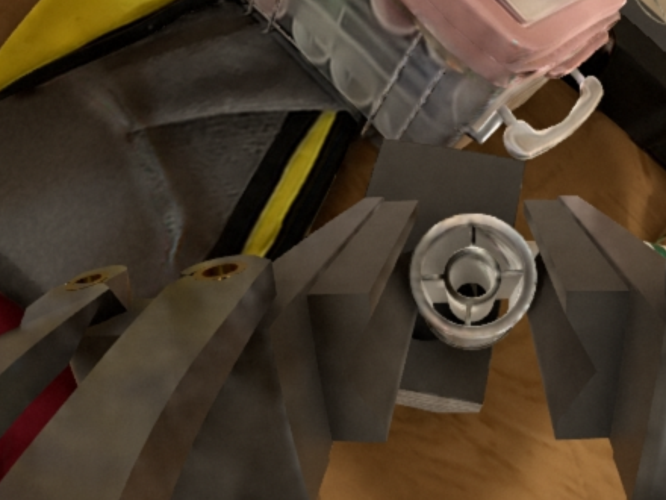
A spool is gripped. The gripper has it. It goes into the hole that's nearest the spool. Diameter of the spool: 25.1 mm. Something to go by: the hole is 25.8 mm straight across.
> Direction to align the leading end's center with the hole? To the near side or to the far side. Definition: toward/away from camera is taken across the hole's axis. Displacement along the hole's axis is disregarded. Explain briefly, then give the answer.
Leading end at (470,300), hole at (428,292)
Gap along the axis ≈ 4.7 mm
Pushed straight in, it lands at (470,305)
Its miss has a component of 15.6 px to the near side
Scale that way ≈ 3.66 px/mm
Offset = 15.6 / 3.66 = 4.3 mm
So: far side

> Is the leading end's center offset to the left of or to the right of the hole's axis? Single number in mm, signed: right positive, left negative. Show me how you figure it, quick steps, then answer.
Leading end at (470,300), hole at (428,292)
Gap along the axis ≈ 4.7 mm
Pushed straight in, it lands at (470,305)
Its miss has a component of 41.6 px right
Scale that way ≈ 3.82 px/mm
Offset = 41.6 / 3.82 = 10.9 mm
So: 10.9

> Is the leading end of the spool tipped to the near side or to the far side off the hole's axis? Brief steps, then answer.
Leading end at (470,300)
30 mm back along its center line: (472,277)
If it were straight, that would be at (474,256)
The difference has a component of 21.0 px to the near side
At about 4.8 px/mm, that's 21.0 / 4.8 = 4.4 mm
Its rear end leans asin(4.4 / 30) = 8° that way, so its leading end points to the far side
So: far side

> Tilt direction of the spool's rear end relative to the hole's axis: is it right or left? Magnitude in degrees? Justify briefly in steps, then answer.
Leading end at (470,300)
30 mm back along its center line: (472,277)
If it were straight, that would be at (474,256)
The difference has a component of 3.6 px left
At about 5.12 px/mm, that's 3.6 / 5.12 = 0.7 mm
Its rear end leans asin(0.7 / 30) = 1° that way, so its leading end points right
So: left, 1°

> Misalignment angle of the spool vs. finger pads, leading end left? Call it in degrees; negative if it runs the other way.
1

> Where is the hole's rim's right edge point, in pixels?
(477,289)

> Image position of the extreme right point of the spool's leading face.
(520,296)

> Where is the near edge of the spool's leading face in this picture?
(474,349)

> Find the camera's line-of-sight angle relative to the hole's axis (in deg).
18°
